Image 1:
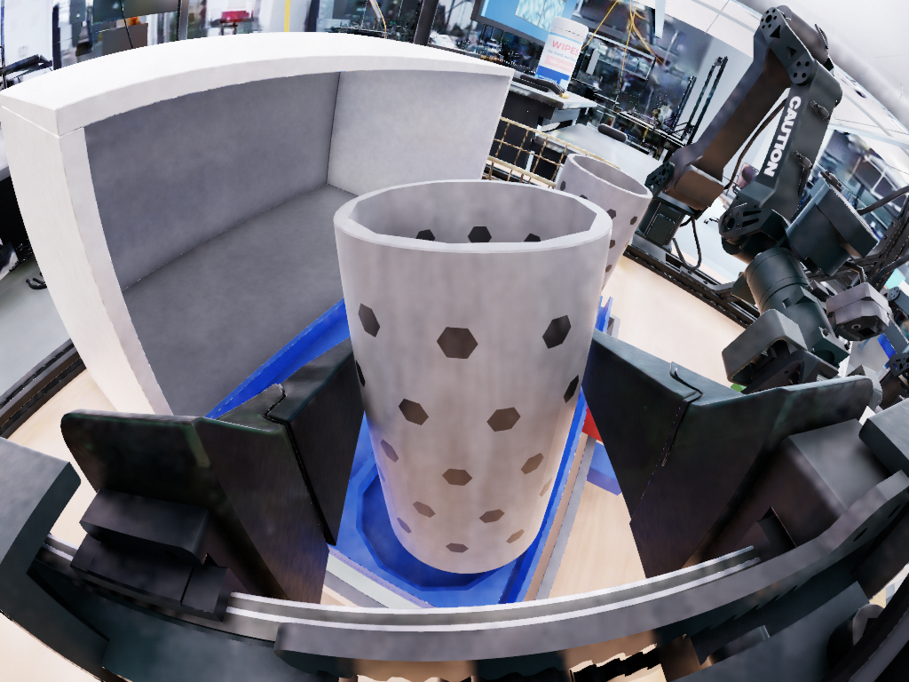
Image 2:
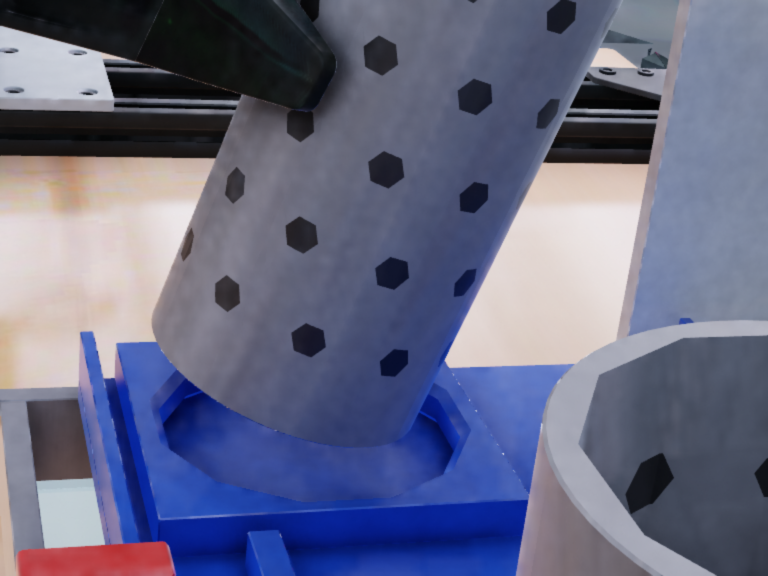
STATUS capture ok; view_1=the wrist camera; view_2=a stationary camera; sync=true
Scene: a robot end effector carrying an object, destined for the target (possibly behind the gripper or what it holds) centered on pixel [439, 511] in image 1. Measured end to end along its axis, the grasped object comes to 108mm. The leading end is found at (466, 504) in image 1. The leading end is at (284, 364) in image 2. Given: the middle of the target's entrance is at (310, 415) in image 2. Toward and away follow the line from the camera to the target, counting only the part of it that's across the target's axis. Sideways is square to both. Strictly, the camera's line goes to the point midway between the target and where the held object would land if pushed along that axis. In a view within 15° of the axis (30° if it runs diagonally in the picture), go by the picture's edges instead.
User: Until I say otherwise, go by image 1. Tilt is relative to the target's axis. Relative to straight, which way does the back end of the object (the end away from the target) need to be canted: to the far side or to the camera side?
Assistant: Camera side

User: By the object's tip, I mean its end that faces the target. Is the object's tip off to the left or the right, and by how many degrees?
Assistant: The right, 17°

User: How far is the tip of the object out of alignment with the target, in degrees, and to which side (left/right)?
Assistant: 17 degrees, right
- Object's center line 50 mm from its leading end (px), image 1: (469, 408)
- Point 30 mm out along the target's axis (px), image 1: (458, 481)
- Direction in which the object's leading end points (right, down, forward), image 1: [0.00, 0.83, 0.55]
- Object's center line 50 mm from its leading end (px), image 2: (381, 151)
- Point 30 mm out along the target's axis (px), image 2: (323, 286)
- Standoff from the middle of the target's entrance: 13 mm
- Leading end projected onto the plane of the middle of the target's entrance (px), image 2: (279, 421)
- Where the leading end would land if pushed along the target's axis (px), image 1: (457, 516)

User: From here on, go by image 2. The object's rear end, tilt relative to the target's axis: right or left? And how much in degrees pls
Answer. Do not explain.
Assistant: Right, 17°

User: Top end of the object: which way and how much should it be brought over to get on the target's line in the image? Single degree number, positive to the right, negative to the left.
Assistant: -17°
